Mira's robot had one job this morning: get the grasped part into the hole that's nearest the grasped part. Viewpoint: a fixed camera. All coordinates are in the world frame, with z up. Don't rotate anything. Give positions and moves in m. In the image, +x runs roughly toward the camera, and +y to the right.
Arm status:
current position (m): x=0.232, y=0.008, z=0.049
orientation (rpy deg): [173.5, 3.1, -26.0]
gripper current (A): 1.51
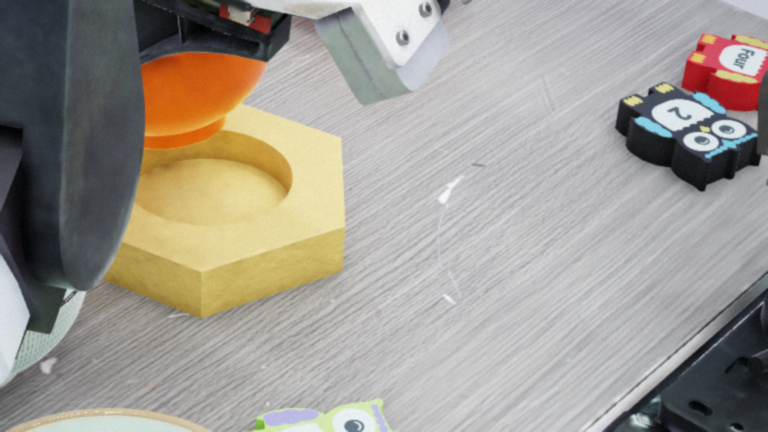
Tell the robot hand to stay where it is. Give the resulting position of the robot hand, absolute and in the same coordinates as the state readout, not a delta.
x=0.232, y=0.008, z=0.049

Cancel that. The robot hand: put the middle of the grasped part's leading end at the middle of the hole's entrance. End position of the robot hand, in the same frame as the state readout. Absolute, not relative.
x=0.242, y=0.025, z=0.028
